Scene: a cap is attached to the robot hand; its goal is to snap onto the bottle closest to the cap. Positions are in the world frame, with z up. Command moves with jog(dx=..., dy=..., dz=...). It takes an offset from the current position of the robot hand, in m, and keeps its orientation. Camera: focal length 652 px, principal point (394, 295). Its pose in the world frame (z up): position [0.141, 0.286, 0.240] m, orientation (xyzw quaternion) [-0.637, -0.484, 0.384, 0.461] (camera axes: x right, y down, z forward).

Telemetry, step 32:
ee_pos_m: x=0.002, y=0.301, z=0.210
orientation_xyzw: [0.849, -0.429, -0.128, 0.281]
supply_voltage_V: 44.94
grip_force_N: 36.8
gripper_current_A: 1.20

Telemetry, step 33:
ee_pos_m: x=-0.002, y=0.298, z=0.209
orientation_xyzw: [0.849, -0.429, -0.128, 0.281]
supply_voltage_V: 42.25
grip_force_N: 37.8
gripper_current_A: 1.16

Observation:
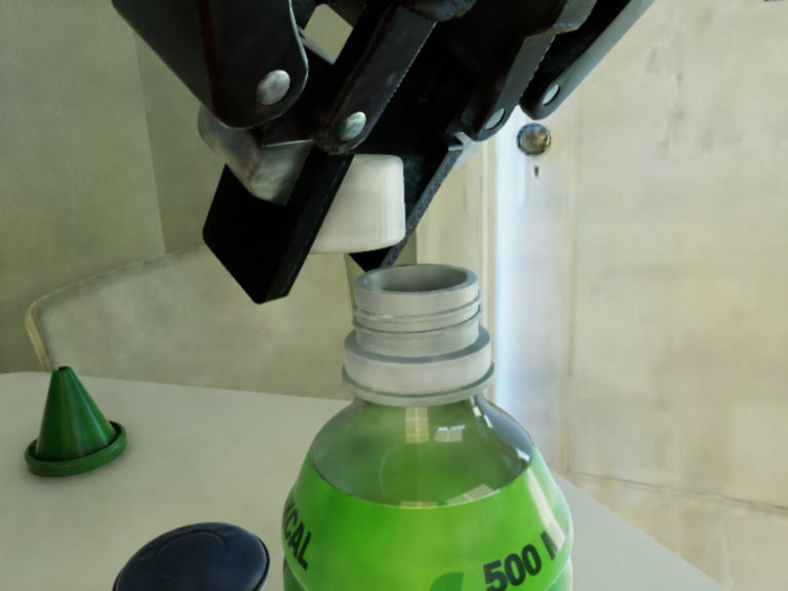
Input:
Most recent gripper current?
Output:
1.16 A
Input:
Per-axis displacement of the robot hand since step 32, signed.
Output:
x=-0.004, y=-0.003, z=-0.001
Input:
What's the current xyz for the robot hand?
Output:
x=-0.002, y=0.298, z=0.209
